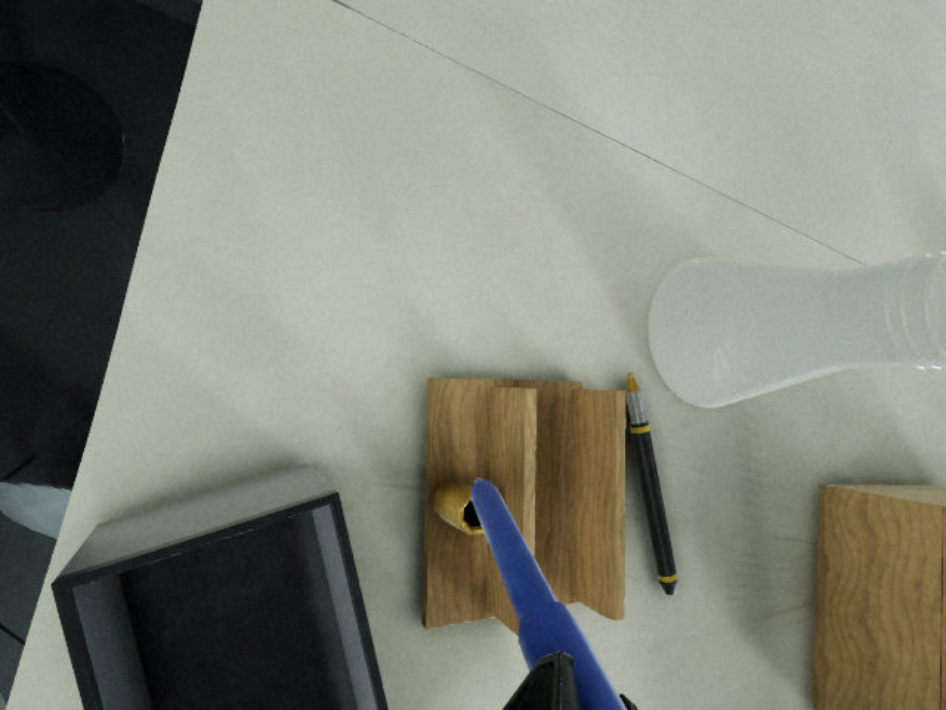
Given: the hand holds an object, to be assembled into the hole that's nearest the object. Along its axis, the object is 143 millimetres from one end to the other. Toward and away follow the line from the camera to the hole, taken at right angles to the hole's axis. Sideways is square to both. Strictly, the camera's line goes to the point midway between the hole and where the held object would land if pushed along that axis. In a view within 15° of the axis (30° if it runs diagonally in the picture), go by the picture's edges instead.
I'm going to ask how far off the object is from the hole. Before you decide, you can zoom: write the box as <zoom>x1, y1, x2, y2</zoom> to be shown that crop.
<zoom>390, 390, 570, 570</zoom>
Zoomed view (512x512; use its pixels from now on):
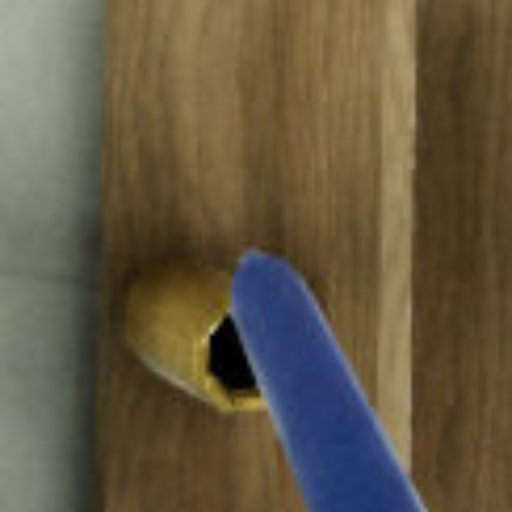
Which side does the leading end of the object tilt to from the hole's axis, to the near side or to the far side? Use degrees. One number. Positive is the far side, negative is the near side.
9.9
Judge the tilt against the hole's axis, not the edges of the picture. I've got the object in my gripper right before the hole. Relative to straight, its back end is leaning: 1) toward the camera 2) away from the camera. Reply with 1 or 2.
1
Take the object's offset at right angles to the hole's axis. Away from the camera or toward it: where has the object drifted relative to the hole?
Toward it
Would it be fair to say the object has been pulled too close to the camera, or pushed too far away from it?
pulled
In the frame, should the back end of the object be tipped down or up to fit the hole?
up
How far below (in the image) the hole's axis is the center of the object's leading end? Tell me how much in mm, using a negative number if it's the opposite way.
-12.2
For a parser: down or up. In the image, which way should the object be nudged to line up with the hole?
down
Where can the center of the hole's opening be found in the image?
(246, 351)
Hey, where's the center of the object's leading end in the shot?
(249, 256)
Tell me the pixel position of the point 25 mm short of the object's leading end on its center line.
(281, 326)
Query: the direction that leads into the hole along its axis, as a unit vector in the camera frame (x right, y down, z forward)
[-0.42, 0.04, 0.91]
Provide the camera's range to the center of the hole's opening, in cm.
24.1 cm
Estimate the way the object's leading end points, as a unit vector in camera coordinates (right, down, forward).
[-0.16, -0.14, 0.98]
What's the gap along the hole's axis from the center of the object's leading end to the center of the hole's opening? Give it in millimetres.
3.9 mm
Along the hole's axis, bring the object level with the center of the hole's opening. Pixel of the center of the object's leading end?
(237, 251)
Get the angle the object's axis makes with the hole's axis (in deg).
18.8°
